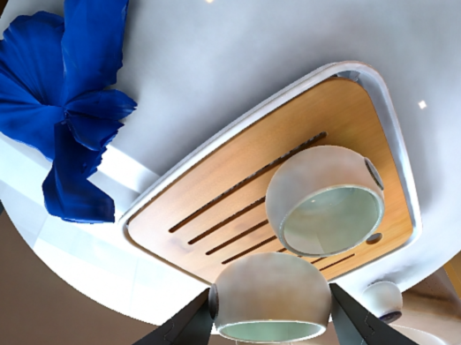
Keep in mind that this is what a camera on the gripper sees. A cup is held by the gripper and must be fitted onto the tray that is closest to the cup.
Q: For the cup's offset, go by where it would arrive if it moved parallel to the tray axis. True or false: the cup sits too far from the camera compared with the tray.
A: False
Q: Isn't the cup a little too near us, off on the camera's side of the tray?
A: Yes
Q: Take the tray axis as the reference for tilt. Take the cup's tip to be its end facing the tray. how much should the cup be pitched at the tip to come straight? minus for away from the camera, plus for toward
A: -3°
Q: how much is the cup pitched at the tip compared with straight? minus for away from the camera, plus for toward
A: +3°
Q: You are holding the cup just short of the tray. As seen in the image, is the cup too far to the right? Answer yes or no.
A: No
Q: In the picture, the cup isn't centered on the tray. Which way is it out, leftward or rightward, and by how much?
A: Leftward, 16.9 mm
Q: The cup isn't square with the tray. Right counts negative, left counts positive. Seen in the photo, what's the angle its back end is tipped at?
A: 7°
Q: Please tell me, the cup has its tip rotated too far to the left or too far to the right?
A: Too far to the right.
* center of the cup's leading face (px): [270, 267]
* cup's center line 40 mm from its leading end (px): [271, 333]
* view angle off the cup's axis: 63°
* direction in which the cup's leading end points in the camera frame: [-0.04, -0.77, 0.63]
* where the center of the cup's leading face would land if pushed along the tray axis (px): [262, 216]
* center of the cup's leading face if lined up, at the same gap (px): [300, 284]
